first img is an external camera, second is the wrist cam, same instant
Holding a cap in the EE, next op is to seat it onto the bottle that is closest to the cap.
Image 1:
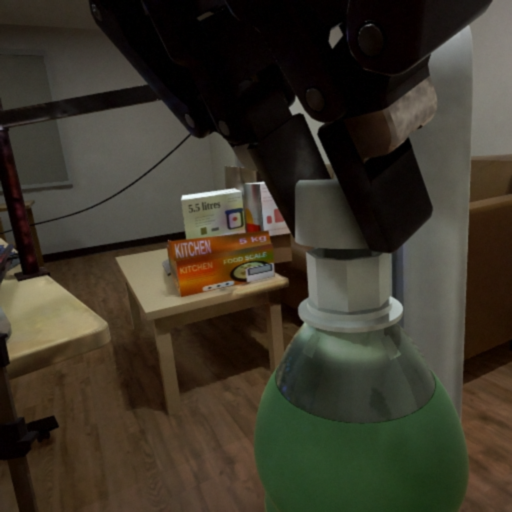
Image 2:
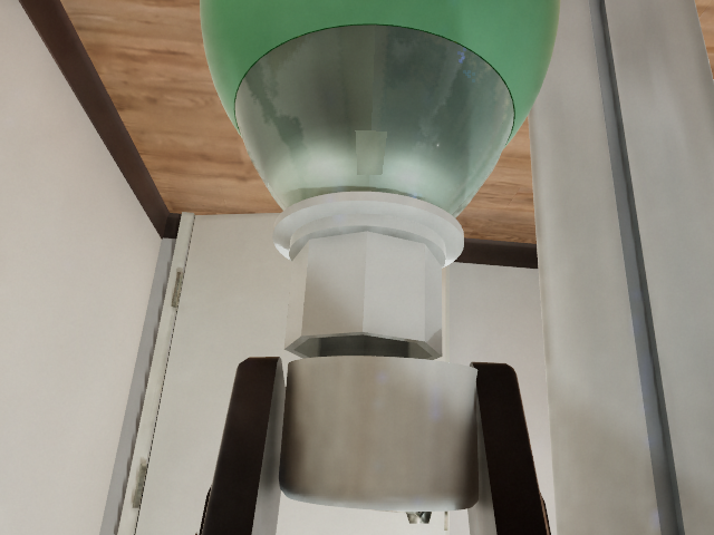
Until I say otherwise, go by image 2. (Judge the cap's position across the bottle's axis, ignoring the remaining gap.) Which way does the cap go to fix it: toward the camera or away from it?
Toward the camera, 1.9 mm.
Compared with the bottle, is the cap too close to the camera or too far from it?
Too far
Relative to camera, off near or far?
Far
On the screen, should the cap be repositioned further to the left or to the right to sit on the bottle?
It should be repositioned further to the left.
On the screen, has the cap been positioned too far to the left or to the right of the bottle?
It has been positioned too far to the right.
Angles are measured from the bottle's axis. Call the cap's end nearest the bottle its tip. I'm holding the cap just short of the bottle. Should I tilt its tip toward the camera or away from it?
Away from the camera.
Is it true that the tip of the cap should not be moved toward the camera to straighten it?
Yes
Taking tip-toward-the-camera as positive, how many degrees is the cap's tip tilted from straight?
5 degrees
